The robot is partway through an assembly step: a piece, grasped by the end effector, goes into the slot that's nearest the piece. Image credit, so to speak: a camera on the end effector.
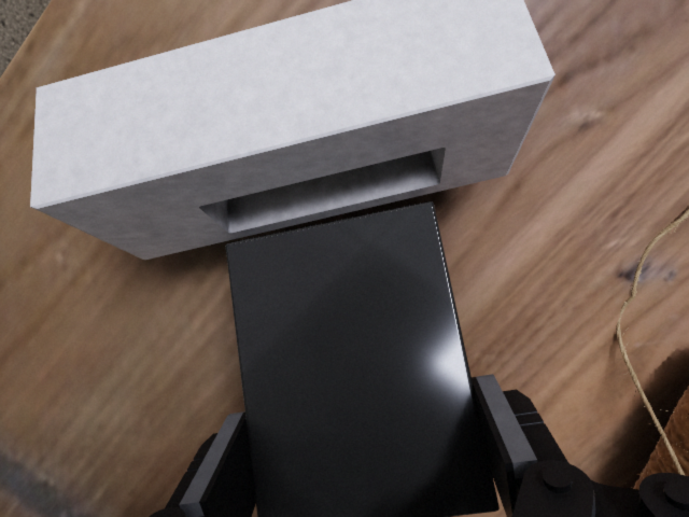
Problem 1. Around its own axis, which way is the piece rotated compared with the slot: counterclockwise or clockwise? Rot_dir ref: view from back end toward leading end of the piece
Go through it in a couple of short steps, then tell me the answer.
Across its leading end, its midline runs from (235, 246) to (431, 206)
Matched to the slot, that would run from (234, 245) to (431, 207)
So it's rolled about 2° counterclockwise
Answer: Counterclockwise
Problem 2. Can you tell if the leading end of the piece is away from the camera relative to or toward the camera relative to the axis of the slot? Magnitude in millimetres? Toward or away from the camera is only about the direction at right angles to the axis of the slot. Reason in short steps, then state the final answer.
Leading end at (330, 226), slot at (326, 194)
Gap along the axis ≈ 3.9 mm
Pushed straight in, it lands at (328, 216)
Its miss has a component of 21.4 px away from the camera
Scale that way ≈ 1.35 px/mm
Offset = 21.4 / 1.35 = 15.9 mm
Answer: Away, 15.9 mm
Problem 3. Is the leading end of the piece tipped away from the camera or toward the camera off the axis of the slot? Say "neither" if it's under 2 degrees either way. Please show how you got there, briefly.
If it were straight, the piece would be seen about 68° from end-on
It's seen about 75° from end-on
Its back end leans 75 - 68 = 7° away from the camera, so its leading end points toward the camera
Answer: Toward
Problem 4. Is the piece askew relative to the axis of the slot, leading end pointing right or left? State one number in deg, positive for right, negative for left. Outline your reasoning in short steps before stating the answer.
Leading end at (330, 226)
50 mm back along its center line: (356, 379)
If it were straight, that would be at (359, 379)
The difference has a component of 3.6 px left
At about 3.27 px/mm, that's 3.6 / 3.27 = 1.1 mm
Its back end leans asin(1.1 / 50) = 1° that way, so its leading end points right
Answer: 1
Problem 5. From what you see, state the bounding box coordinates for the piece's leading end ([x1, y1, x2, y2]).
[224, 197, 432, 250]
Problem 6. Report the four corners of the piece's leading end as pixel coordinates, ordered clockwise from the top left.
(224, 240), (432, 197), (429, 213), (246, 250)
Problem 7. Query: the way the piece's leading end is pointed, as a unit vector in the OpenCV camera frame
[-0.17, -0.97, 0.18]
